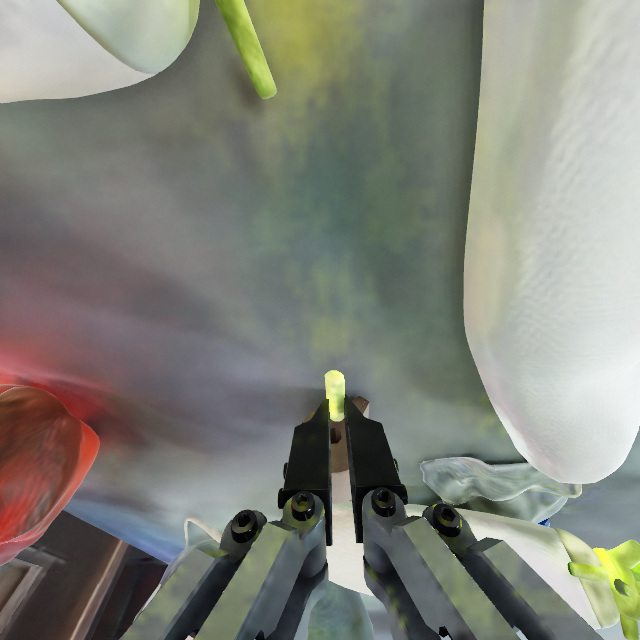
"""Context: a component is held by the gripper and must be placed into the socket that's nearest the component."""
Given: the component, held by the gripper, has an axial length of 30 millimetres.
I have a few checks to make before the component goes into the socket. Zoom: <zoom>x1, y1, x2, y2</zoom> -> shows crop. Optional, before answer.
<zoom>280, 380, 400, 500</zoom>
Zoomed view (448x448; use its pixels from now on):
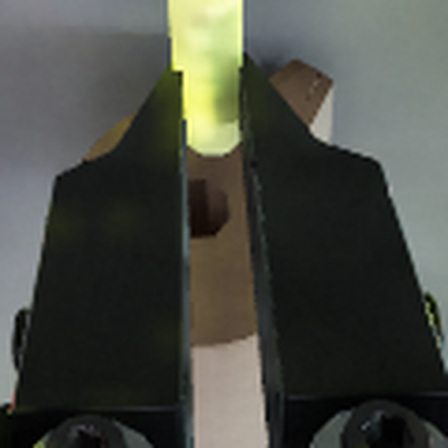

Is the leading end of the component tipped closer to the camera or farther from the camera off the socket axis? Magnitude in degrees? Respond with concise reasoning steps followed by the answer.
Leading end at [212, 135]
20 mm back along its center line: [207, 35]
If it were straight, that would be at [208, 36]
The difference has a component of 1.5 px farther from the camera
At about 6.46 px/mm, that's 1.5 / 6.46 = 0.2 mm
Its rear end leans asin(0.2 / 20) = 1° that way, so its leading end points closer to the camera
Answer: closer, 1°

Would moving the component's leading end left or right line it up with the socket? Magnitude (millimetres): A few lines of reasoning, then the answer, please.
Leading end at [212, 135], socket at [197, 208]
Gap along the axis ≈ 26.6 mm
Pushed straight in, it lands at [216, 242]
Its miss has a component of 17.6 px right
Scale that way ≈ 6.56 px/mm
Offset = 17.6 / 6.56 = 2.7 mm
Answer: left, 2.7 mm

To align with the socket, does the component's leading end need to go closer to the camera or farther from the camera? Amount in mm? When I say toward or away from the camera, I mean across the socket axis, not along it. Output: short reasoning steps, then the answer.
Leading end at [212, 135], socket at [197, 208]
Gap along the axis ≈ 26.6 mm
Pushed straight in, it lands at [216, 242]
Its miss has a component of 34.5 px closer to the camera
Scale that way ≈ 6.24 px/mm
Offset = 34.5 / 6.24 = 5.5 mm
Answer: farther, 5.5 mm
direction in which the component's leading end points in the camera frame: [0.07, 0.82, 0.57]
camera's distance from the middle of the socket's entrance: 16.6 cm
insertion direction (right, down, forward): [0.06, 0.82, 0.57]
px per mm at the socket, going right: 6.5
